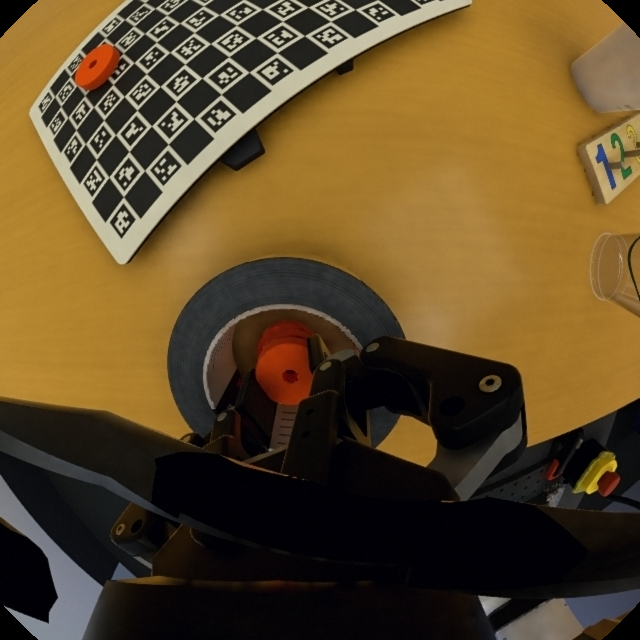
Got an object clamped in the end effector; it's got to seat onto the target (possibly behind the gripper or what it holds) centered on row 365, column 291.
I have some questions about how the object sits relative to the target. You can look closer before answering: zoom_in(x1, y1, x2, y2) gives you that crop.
zoom_in(240, 320, 360, 440)
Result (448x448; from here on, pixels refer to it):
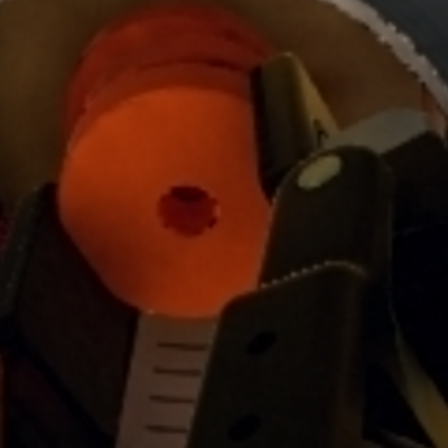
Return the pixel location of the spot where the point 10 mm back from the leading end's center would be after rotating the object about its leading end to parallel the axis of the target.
(184, 208)
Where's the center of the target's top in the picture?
(190, 171)
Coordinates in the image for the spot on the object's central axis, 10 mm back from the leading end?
(188, 210)
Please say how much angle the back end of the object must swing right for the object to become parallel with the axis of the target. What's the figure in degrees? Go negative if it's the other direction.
-3.3
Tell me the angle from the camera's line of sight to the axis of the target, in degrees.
24.8°
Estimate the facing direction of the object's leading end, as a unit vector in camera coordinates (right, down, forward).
[-0.08, -0.30, 0.95]
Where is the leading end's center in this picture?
(189, 178)
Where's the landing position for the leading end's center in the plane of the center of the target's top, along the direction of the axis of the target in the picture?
(190, 170)
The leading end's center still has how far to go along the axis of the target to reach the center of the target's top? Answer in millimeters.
2.6 mm
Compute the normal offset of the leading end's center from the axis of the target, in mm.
0.1 mm
